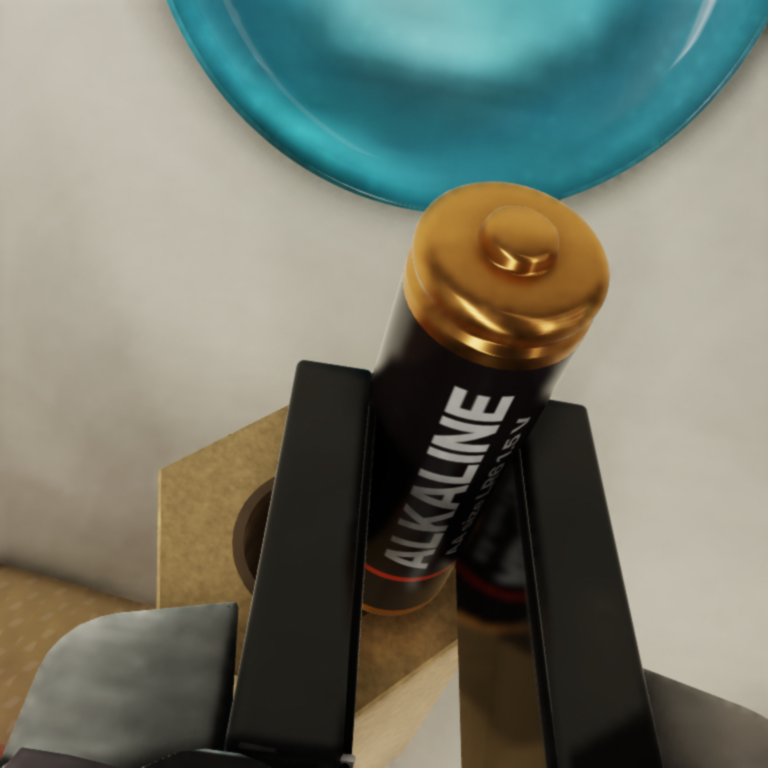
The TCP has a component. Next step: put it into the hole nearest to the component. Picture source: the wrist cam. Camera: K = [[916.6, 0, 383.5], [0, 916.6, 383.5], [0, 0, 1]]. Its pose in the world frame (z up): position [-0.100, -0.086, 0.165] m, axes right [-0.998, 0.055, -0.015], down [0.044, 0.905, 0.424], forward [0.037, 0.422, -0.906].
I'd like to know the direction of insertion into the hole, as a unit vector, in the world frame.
[0.22, 0.86, -0.46]
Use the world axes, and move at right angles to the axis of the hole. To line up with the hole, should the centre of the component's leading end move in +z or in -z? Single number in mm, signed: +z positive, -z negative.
-1.3
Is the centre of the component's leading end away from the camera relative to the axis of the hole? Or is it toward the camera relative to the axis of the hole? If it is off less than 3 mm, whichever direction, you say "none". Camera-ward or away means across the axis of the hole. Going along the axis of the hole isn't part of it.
none
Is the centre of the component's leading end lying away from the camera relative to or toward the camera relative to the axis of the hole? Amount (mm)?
Toward, 0.4 mm
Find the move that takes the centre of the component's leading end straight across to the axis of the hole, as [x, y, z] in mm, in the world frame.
[6.9, -2.4, -1.3]
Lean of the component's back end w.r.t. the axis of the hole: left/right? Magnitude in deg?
Right, 1°
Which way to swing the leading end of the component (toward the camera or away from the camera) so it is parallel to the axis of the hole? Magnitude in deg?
0°
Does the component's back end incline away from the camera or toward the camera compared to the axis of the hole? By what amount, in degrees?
0°
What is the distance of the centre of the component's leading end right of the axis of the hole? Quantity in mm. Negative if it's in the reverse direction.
+7.4
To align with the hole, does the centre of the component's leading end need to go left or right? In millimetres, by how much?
Left, 7.4 mm
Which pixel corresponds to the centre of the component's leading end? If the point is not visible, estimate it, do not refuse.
(385, 557)
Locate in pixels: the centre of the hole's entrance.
(320, 541)
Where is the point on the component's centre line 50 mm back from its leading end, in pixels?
(521, 232)
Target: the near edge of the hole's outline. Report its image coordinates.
(297, 611)
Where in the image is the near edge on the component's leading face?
(368, 616)
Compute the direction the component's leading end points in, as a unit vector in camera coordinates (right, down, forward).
[-0.18, 0.59, 0.79]
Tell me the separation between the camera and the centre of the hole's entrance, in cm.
10.5 cm
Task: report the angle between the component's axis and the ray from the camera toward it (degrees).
28°
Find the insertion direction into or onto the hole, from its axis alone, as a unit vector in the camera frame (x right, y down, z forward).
[-0.17, 0.60, 0.79]
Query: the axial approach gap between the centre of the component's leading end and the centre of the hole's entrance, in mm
1.7 mm
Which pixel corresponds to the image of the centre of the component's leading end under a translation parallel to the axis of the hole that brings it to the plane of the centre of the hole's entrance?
(382, 564)
